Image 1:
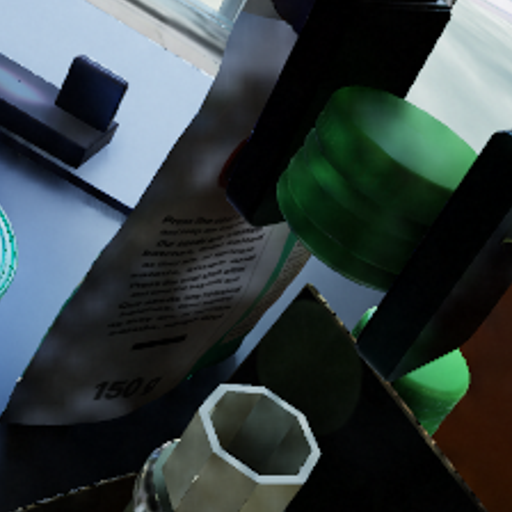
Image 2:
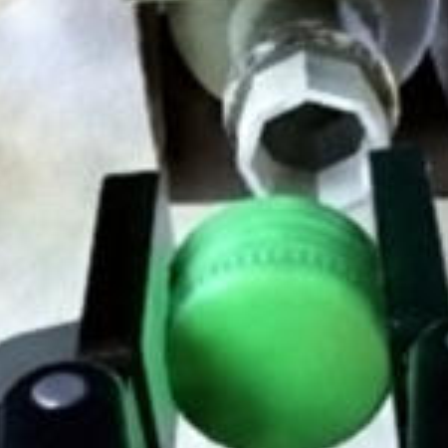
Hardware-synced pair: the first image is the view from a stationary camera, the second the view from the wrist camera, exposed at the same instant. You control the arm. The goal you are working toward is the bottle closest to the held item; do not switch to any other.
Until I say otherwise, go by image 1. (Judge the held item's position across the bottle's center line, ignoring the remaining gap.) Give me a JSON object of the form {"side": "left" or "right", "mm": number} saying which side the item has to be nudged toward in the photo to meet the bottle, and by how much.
{"side": "right", "mm": 5}
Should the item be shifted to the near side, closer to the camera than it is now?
Yes
